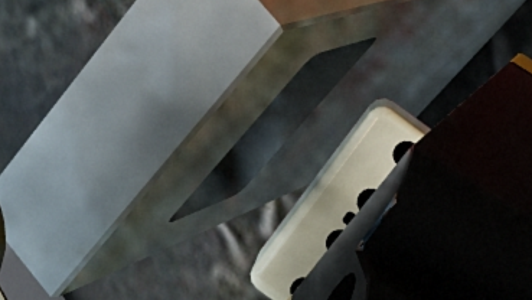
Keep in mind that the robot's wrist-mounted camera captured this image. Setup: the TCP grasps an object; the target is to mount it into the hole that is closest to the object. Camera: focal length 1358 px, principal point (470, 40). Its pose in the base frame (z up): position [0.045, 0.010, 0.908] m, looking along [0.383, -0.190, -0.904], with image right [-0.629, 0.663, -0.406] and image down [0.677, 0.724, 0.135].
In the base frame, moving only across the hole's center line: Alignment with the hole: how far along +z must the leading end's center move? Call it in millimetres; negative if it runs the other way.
-0.3
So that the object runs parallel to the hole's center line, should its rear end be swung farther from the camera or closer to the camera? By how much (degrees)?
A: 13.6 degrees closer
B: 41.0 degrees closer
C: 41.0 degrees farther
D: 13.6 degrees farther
A
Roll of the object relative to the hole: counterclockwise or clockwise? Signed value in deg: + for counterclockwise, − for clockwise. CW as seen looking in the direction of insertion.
-22.2
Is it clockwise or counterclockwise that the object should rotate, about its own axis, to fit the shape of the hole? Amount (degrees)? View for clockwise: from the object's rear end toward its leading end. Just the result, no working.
Counterclockwise, 22.2 degrees
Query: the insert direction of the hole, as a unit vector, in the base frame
[0.00, -1.00, 0.00]
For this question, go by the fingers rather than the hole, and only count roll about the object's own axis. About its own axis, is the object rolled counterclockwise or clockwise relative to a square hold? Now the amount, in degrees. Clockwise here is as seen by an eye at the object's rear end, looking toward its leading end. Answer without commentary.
Clockwise, 22.3 degrees
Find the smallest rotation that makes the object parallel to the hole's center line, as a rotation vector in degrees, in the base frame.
[18, 0, -4]
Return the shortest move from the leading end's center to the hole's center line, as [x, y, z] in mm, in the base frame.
[-0.4, 0.0, -0.3]
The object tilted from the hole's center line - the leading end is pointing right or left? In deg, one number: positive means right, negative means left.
-12.8
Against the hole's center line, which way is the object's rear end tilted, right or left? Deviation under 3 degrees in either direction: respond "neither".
Right
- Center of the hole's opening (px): (273, 129)
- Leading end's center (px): (313, 182)
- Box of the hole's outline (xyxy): [164, 35, 380, 225]
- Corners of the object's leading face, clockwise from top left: (379, 91), (378, 100), (243, 280), (253, 258)
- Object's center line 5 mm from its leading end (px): (344, 204)
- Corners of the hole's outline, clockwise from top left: (312, 54), (380, 35), (239, 193), (164, 225)
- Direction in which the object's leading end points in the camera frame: [-0.80, -0.60, -0.08]
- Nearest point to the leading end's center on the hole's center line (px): (316, 179)
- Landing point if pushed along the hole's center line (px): (270, 131)
